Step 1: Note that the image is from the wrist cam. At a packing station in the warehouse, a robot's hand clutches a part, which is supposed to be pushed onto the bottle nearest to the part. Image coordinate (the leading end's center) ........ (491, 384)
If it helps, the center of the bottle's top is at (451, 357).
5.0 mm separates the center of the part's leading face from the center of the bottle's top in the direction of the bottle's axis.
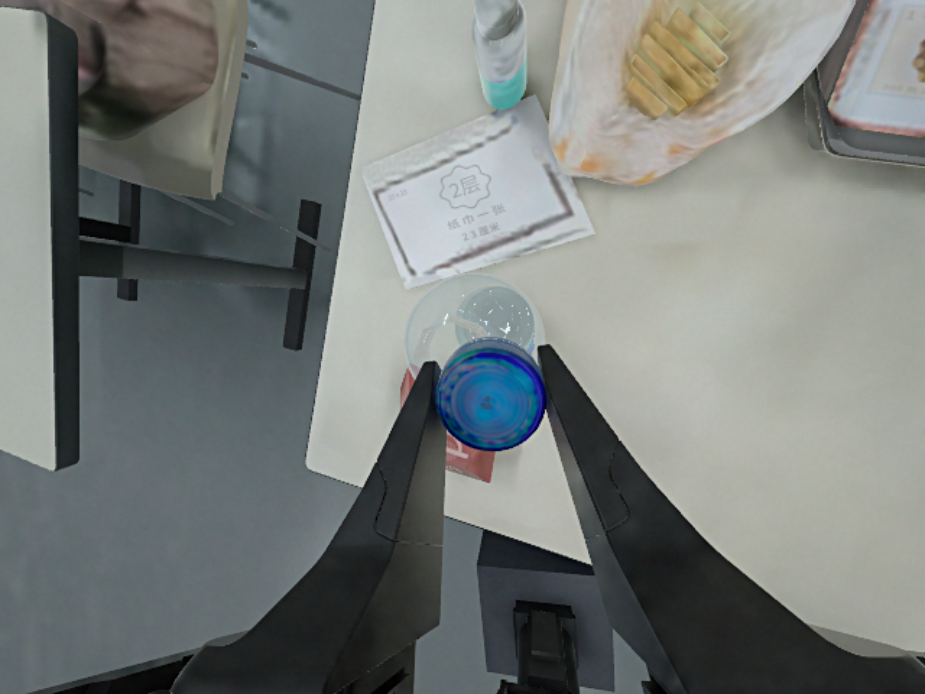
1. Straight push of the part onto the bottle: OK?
Not yet. Swing the part's rear end 5 degrees left and 6 degrees up in the image, pivoting on its leading end. Move the part 14.7 mm left and 7.4 mm up in the image. Then guide it straight on.

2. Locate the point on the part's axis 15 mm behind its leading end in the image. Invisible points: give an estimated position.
(489, 403)

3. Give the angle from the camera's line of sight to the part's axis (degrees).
21 degrees

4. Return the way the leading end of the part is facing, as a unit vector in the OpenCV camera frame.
[0.12, -0.25, 0.96]

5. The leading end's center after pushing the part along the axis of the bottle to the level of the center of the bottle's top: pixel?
(492, 380)

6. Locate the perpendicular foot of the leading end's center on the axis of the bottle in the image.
(447, 360)
